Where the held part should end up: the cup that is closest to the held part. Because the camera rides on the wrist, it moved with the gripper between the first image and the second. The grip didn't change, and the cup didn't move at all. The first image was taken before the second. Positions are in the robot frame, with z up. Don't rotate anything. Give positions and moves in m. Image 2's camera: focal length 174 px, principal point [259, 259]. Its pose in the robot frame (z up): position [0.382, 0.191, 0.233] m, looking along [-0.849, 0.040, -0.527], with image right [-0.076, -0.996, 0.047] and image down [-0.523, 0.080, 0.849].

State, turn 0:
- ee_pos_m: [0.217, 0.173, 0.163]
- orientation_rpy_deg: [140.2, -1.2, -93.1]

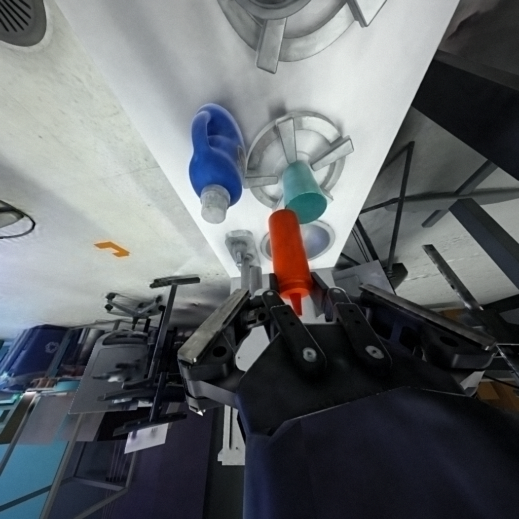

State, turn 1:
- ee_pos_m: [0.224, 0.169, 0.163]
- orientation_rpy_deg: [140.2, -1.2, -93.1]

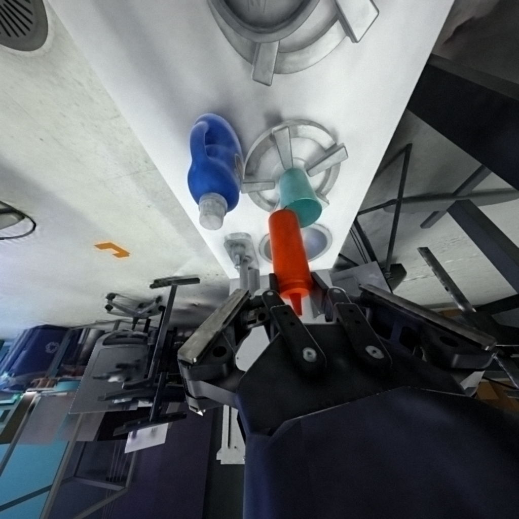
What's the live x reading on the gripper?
0.224 m
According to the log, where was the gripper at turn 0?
[0.217, 0.173, 0.163]
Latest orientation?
[140.2, -1.2, -93.1]
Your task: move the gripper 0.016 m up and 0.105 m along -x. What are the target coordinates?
[0.119, 0.169, 0.179]
